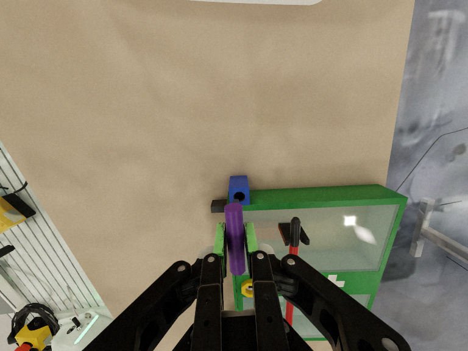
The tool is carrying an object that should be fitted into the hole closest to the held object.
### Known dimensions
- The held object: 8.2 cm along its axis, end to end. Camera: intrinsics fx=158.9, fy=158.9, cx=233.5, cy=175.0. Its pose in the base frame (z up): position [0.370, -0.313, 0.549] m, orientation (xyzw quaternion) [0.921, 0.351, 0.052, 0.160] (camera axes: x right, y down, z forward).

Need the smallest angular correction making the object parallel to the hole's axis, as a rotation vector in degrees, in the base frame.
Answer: [0, 0, 0]
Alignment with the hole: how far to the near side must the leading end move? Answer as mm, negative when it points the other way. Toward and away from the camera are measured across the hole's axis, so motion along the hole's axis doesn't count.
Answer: 3
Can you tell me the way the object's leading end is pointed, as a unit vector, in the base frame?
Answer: [0.00, -0.01, -1.00]
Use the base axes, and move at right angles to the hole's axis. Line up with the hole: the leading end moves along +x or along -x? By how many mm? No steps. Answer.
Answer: +x, 2 mm
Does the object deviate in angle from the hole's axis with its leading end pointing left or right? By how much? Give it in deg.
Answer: 0°
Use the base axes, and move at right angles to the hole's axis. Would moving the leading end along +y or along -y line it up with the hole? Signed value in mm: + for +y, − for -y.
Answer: 5
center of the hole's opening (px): [239, 196]
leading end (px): [235, 201]
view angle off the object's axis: 28°
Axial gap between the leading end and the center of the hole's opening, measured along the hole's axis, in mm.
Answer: Can't tell exactly from this far: probably 3 to 26 mm. A closer look would settle it.
